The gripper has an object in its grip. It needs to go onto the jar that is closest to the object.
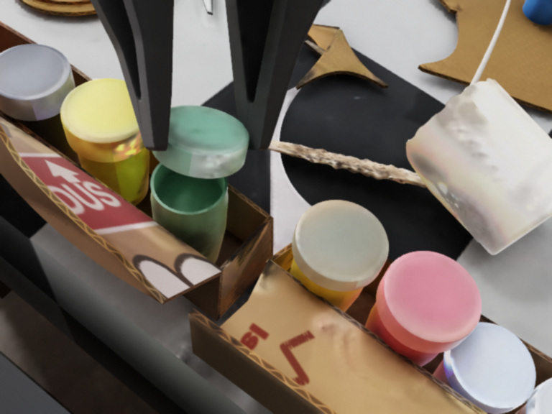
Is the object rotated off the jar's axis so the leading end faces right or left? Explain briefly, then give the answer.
Leading end at (198,151)
10 mm back along its center line: (203,125)
If it were straight, that would be at (198,131)
The difference has a component of 4.7 px right
At about 3.22 px/mm, that's 4.7 / 3.22 = 1.5 mm
Its rear end leans asin(1.5 / 10) = 9° that way, so its leading end points left
Answer: left

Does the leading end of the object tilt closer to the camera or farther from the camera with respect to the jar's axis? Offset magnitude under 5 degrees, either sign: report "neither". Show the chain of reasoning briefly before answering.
If it were straight, the object would be seen about 38° from end-on
It's seen about 58° from end-on
Its rear end leans 58 - 38 = 20° farther from the camera, so its leading end points closer to the camera
Answer: closer

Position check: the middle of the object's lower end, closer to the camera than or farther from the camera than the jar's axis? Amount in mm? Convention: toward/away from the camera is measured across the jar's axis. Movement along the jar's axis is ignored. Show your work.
Leading end at (198,151), jar at (189,182)
Gap along the axis ≈ 7.5 mm
Pushed straight on, it lands at (198,165)
Its miss has a component of 16.7 px farther from the camera
Scale that way ≈ 2.43 px/mm
Offset = 16.7 / 2.43 = 6.9 mm
Answer: farther, 6.9 mm
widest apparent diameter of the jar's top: 78 px
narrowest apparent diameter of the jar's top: 62 px
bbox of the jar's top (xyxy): [150, 151, 228, 214]
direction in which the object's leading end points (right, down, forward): [-0.22, 0.78, 0.58]
